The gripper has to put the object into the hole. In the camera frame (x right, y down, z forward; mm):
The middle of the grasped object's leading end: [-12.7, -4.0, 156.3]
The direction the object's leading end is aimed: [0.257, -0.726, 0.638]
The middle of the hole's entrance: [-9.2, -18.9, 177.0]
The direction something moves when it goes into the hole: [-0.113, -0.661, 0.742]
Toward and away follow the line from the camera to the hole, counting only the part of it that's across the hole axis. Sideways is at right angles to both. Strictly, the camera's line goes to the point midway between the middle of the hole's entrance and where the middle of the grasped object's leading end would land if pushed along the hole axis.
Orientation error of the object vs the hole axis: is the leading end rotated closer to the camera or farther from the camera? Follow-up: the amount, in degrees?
closer, 6 degrees
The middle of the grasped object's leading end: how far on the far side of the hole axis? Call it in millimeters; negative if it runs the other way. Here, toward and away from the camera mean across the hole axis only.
-2.9
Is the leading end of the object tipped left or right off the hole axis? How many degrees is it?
right, 22 degrees
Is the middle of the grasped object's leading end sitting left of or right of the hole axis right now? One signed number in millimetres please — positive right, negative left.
-6.2
